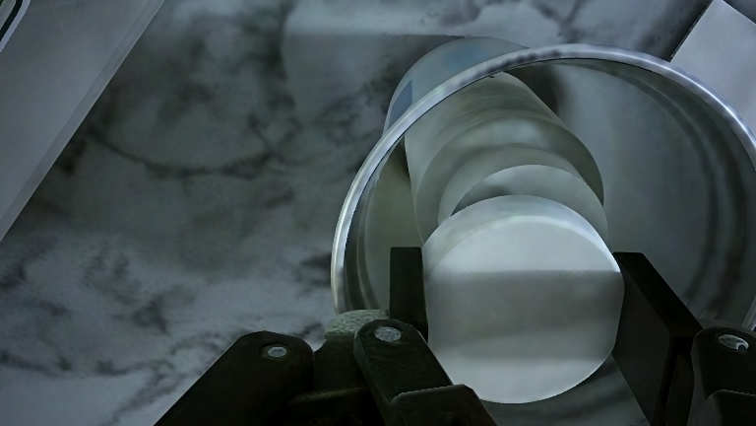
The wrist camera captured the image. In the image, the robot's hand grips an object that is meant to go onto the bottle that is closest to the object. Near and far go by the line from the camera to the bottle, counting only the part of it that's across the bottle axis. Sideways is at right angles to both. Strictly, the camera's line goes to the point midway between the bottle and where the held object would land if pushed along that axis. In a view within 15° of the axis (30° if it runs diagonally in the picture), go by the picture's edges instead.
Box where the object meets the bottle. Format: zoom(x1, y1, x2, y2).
zoom(330, 76, 680, 426)
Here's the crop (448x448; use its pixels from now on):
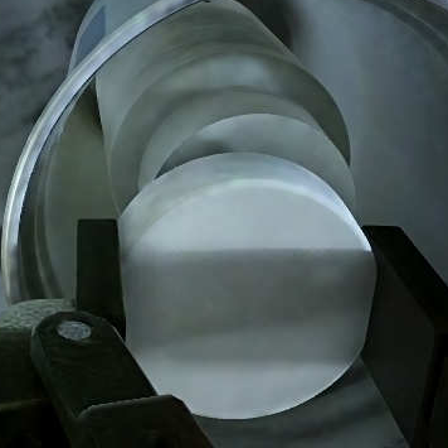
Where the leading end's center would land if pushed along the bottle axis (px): [218, 240]
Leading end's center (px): [230, 271]
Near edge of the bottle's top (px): [212, 122]
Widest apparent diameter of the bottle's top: 212 px
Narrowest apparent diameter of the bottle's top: 187 px
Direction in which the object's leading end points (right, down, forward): [0.00, -0.37, 0.93]
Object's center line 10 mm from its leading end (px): [240, 298]
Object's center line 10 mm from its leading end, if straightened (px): [241, 299]
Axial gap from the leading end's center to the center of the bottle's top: 13.1 mm

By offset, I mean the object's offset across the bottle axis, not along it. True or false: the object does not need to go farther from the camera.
True
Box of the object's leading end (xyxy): [102, 151, 359, 380]
